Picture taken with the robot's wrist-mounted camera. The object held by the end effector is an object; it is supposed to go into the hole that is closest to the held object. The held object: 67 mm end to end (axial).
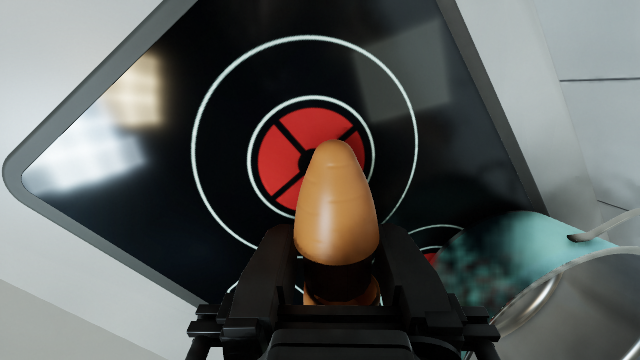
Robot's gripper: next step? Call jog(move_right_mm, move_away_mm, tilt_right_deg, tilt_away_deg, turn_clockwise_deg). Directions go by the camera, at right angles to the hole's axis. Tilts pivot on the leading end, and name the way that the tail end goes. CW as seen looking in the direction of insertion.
jog(2.7, 0.5, 6, 5, 0)

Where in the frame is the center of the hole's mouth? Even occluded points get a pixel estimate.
(342, 283)

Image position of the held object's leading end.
(337, 275)

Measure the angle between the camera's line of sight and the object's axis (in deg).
46.9 degrees

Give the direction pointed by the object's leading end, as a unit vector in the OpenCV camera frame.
[0.05, 0.93, 0.38]

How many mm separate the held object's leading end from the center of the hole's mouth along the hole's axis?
4.7 mm

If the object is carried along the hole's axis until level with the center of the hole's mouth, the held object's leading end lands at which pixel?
(336, 283)

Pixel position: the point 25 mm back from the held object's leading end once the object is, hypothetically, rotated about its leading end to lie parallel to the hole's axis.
(343, 230)
